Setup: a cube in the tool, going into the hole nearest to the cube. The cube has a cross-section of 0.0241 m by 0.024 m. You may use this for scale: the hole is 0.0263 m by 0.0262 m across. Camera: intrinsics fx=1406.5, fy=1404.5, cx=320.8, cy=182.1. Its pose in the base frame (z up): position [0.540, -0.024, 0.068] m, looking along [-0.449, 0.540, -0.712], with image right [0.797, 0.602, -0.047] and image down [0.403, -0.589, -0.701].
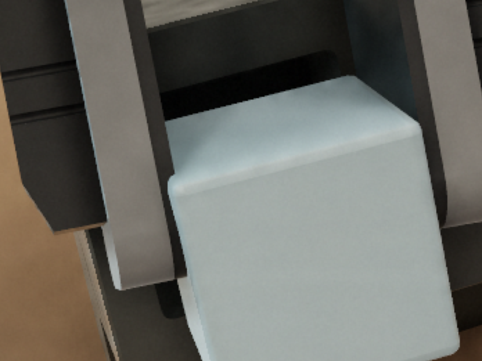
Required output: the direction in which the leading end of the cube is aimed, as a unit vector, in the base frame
[-0.71, 0.52, -0.47]
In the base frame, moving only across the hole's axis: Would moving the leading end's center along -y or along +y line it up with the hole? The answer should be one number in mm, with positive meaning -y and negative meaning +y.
0.6
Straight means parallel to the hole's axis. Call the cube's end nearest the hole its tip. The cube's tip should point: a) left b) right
a
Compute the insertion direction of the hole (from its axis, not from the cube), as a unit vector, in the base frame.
[-0.75, 0.49, -0.45]
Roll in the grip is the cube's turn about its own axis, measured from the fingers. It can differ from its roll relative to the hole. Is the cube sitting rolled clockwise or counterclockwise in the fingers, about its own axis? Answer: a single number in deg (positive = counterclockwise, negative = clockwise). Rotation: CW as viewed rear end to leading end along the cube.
5
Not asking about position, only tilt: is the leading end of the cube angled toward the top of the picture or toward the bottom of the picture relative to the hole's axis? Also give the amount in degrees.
1 deg down
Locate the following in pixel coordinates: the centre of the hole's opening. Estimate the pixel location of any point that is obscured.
(248,186)
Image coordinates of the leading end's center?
(271,202)
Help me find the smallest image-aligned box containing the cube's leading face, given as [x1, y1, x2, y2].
[138, 70, 395, 331]
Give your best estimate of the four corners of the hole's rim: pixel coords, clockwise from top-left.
(109,106), (335,47), (376,258), (164,322)
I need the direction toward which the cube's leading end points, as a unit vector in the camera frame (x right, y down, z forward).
[-0.23, -0.26, 0.94]
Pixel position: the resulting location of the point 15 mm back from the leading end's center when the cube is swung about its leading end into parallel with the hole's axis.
(309,245)
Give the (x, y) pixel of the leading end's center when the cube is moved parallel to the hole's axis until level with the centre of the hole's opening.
(254,182)
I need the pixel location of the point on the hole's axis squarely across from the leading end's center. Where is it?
(265,206)
